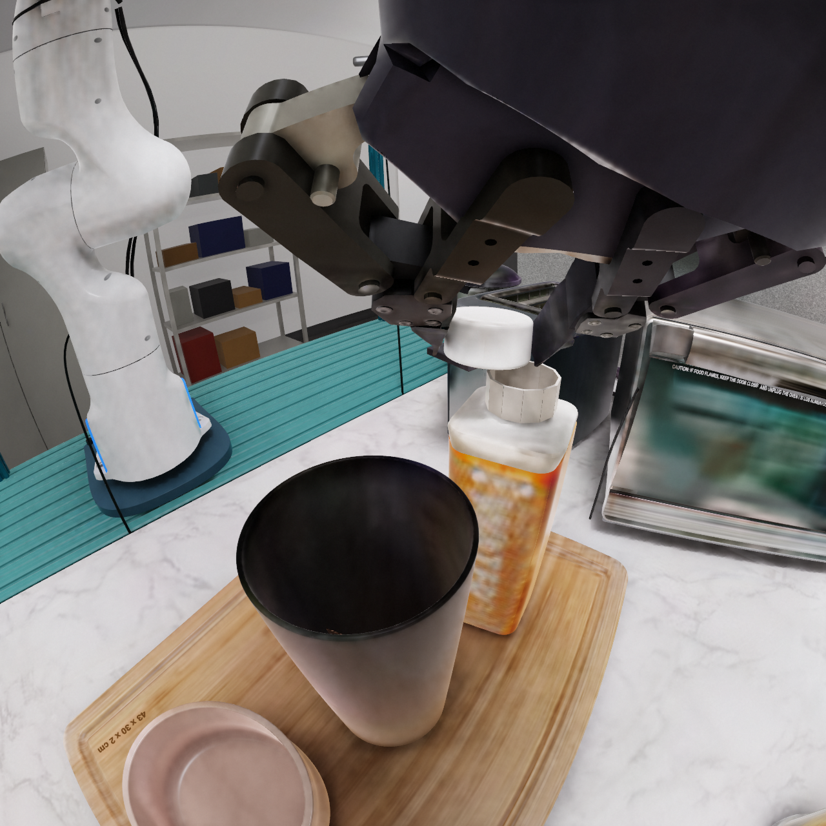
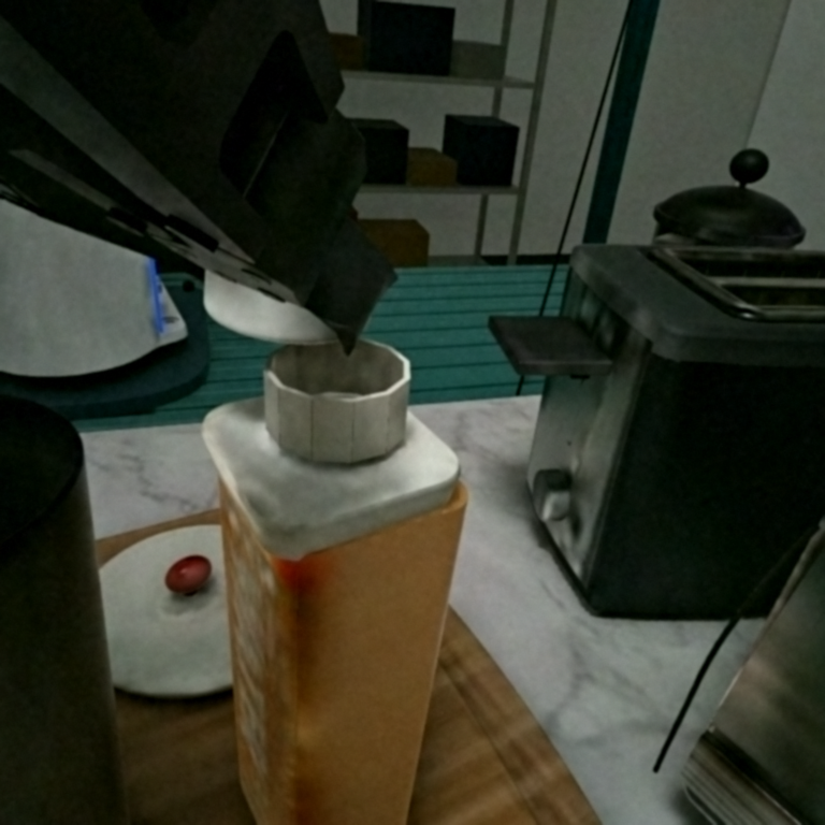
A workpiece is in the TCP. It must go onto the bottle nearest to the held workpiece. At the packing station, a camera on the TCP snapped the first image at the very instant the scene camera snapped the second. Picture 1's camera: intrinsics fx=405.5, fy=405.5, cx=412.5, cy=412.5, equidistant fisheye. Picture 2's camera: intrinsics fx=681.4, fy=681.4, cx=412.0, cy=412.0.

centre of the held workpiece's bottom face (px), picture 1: (486, 356)
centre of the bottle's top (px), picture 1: (524, 374)
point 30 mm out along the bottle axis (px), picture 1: (528, 315)
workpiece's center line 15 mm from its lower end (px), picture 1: (489, 325)
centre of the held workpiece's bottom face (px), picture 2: (289, 312)
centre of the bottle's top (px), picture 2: (338, 365)
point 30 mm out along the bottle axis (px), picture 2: (341, 248)
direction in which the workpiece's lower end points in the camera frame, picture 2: [-0.16, 0.87, 0.47]
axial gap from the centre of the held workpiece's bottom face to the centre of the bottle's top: 8.2 mm
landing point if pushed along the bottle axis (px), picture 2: (289, 341)
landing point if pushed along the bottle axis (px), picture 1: (486, 371)

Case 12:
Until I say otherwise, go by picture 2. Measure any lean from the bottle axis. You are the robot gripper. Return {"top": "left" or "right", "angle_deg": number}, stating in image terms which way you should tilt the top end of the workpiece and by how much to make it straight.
{"top": "left", "angle_deg": 5}

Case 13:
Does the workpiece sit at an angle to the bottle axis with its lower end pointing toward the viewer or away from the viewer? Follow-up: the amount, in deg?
1 degree toward

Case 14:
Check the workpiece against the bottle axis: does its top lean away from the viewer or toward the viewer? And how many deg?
1 degree away

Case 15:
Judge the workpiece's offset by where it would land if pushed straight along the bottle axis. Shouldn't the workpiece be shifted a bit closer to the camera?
Yes

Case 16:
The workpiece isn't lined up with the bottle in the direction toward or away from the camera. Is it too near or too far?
Too far
